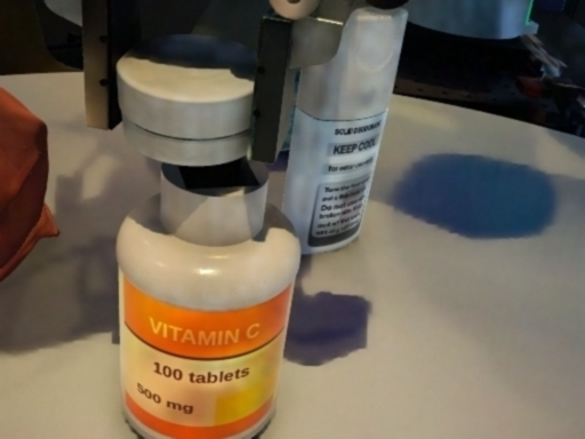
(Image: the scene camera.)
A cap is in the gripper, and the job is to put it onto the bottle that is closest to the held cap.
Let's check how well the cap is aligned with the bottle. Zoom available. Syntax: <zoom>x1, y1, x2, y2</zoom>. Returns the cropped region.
<zoom>60, 0, 380, 320</zoom>
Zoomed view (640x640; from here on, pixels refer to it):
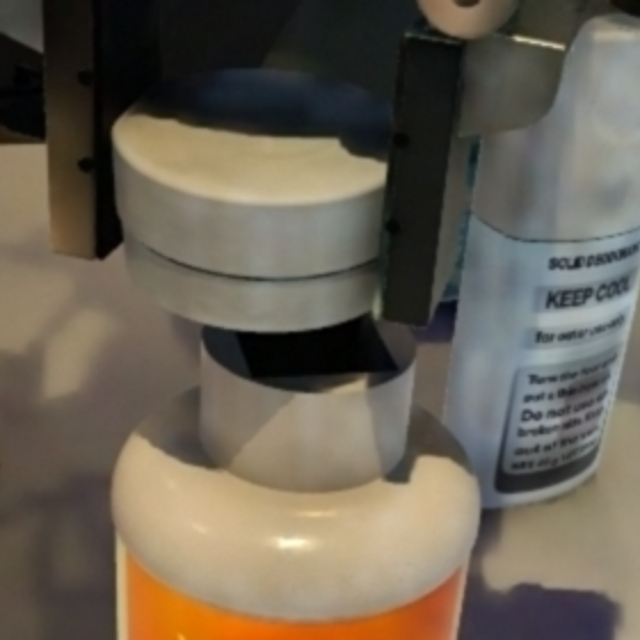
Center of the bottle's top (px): (310, 338)
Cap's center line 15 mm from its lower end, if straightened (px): (272, 151)
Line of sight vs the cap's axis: 60°
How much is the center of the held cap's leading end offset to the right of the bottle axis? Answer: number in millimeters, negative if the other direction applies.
-7
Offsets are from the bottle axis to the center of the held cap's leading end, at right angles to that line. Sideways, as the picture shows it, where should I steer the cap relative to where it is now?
Further right
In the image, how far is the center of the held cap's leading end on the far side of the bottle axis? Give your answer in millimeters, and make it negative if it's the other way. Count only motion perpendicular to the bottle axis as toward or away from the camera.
-1
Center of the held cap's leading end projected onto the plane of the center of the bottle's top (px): (262, 337)
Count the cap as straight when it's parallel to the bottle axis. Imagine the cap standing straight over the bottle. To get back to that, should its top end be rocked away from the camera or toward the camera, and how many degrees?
Away from the camera, 6 degrees.
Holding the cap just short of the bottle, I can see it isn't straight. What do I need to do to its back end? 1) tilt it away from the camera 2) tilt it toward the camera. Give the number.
1
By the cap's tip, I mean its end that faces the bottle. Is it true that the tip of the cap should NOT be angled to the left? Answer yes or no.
no
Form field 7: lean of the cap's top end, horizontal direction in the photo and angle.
Left, 2°
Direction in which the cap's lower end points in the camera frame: [-0.10, 0.78, 0.61]
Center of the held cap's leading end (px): (266, 255)
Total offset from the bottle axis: 7 mm
